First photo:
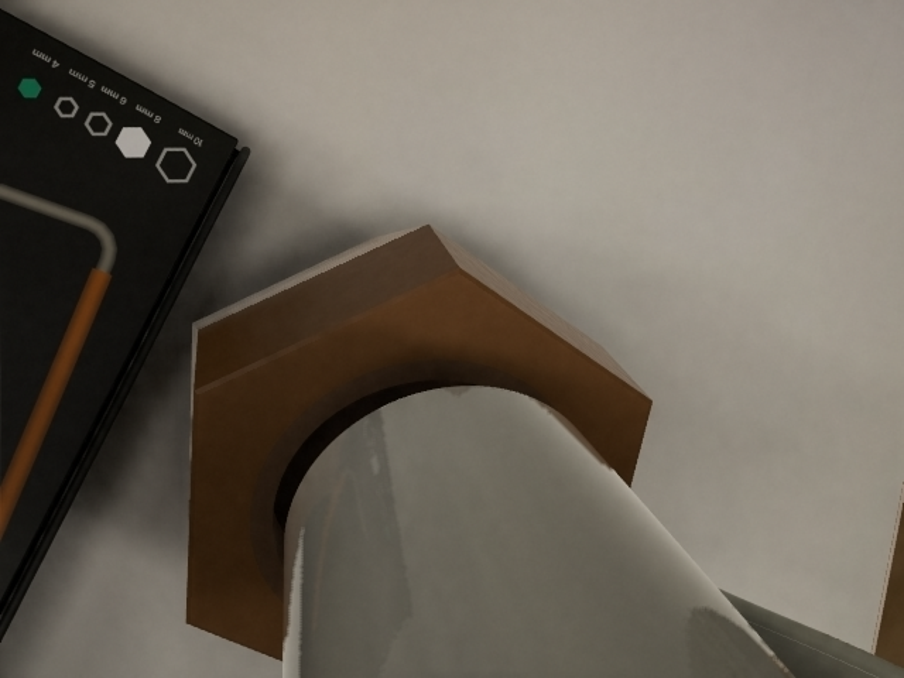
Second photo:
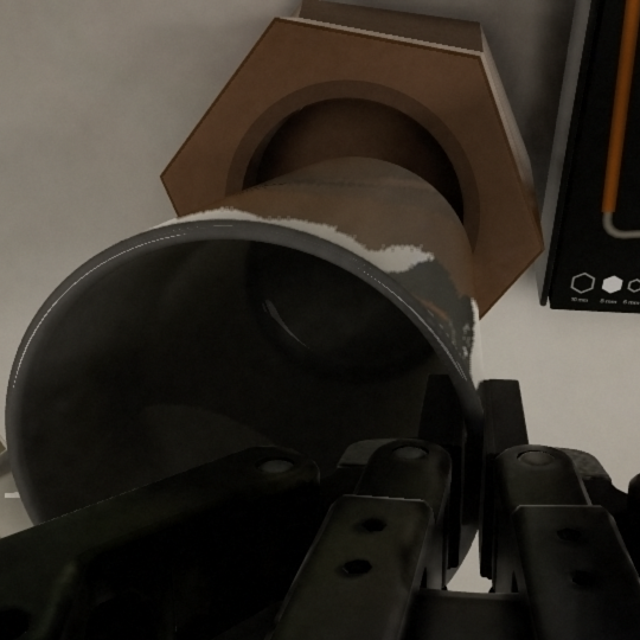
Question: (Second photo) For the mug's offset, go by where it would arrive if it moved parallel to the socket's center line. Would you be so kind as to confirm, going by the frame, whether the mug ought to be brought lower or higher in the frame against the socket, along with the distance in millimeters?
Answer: Higher, 12.8 mm
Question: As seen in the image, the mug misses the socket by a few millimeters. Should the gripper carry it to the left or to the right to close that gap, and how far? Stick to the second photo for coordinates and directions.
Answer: To the left, 6.2 mm
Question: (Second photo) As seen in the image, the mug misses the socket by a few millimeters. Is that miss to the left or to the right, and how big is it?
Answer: To the right, 6.2 mm
